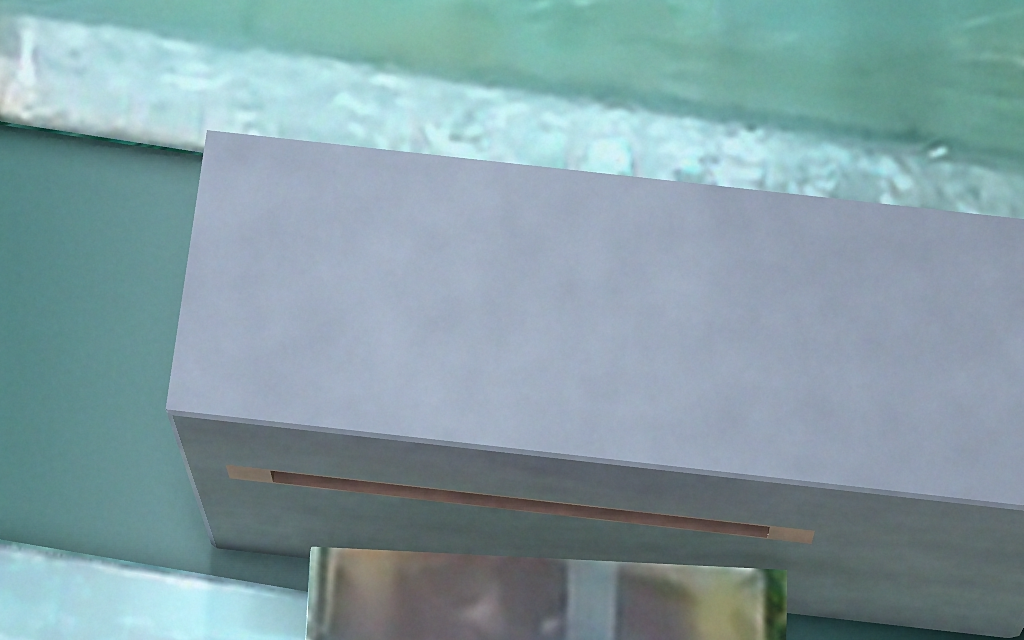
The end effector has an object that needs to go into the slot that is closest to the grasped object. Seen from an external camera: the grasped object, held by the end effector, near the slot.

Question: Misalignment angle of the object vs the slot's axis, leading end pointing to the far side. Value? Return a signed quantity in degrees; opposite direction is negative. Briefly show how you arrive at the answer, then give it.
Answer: If it were straight, the object would be seen about 77° from end-on
It's seen about 74° from end-on
Its tail end leans 77 - 74 = 3° to the near side, so its leading end points to the far side
Final answer: +3
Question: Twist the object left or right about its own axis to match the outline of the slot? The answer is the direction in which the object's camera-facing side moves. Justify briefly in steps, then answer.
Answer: Across its leading end, its midline runs from (311, 540) to (785, 572)
Matched to the slot, that would run from (311, 548) to (788, 565)
So it's rolled about 7° right
Final answer: Left
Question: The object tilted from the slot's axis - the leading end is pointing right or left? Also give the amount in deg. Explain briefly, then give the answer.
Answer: Leading end at (549, 556)
10 mm back along its center line: (547, 623)
If it were straight, that would be at (541, 623)
The difference has a component of 5.4 px right
At about 6.91 px/mm, that's 5.4 / 6.91 = 0.8 mm
Its tail end leans asin(0.8 / 10) = 5° that way, so its leading end points left
Final answer: Left, 5°
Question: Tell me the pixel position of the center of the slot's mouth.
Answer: (519, 504)
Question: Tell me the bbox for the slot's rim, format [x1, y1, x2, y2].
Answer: [270, 470, 769, 537]
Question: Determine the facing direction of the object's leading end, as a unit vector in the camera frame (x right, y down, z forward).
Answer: [0.04, -0.94, 0.34]
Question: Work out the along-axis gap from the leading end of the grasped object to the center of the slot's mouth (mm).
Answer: 7.9 mm
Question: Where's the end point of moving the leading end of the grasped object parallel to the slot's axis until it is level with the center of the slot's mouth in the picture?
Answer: (555, 504)
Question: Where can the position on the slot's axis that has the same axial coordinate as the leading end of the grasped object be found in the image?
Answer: (513, 556)
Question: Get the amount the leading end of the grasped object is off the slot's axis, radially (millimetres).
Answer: 5.8 mm
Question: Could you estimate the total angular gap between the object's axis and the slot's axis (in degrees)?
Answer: 5°
